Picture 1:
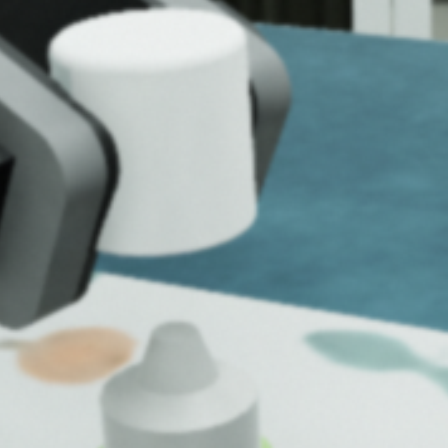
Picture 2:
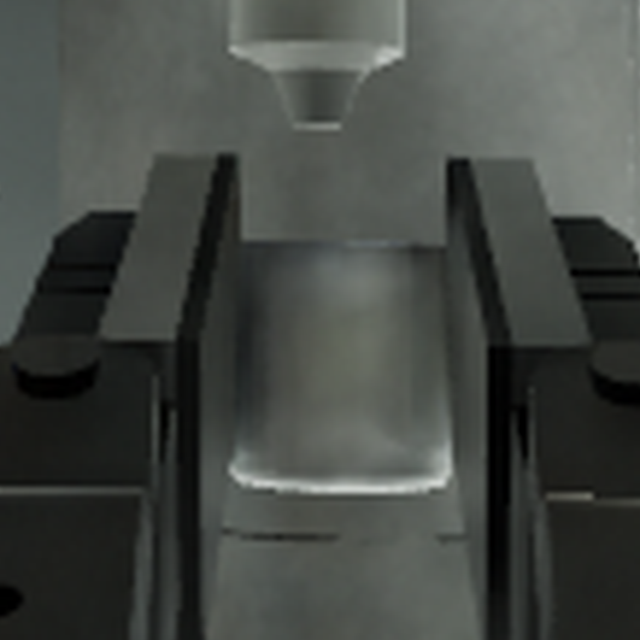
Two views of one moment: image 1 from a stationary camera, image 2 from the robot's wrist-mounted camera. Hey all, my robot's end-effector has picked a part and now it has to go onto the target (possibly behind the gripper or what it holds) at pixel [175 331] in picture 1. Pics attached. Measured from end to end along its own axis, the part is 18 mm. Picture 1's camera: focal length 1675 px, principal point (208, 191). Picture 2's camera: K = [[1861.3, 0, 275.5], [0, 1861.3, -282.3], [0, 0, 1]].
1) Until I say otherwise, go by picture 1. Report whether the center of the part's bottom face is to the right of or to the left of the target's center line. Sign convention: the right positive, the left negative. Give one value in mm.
-0.6
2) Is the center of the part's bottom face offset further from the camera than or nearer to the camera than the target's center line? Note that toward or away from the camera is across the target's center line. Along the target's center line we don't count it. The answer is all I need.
Further
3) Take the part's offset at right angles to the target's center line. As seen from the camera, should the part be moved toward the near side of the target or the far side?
near
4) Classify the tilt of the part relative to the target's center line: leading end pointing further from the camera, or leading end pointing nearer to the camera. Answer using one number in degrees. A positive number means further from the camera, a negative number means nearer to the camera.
-0.8
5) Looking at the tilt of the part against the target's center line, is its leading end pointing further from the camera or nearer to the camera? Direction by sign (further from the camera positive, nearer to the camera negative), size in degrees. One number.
-0.8
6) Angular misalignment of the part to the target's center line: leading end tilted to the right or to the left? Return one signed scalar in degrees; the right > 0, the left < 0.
1.0
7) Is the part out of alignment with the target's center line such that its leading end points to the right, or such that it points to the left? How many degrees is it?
1.0 degrees right
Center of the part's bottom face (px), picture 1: (161, 220)
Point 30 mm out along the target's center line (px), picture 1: (156, 23)
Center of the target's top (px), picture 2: (317, 126)
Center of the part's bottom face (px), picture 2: (341, 245)
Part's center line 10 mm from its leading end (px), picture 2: (340, 372)
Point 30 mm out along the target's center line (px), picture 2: (315, 500)
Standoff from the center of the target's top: 9.9 mm
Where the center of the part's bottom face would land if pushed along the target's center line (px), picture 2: (341, 124)
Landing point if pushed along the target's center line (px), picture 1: (167, 315)
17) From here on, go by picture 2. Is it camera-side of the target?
Yes.
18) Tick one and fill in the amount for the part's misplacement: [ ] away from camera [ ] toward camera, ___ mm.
Toward camera, 3.0 mm
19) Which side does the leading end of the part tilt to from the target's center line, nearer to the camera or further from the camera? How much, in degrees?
1.3 degrees further
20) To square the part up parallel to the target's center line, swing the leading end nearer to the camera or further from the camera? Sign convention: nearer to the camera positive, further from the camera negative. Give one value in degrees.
1.3
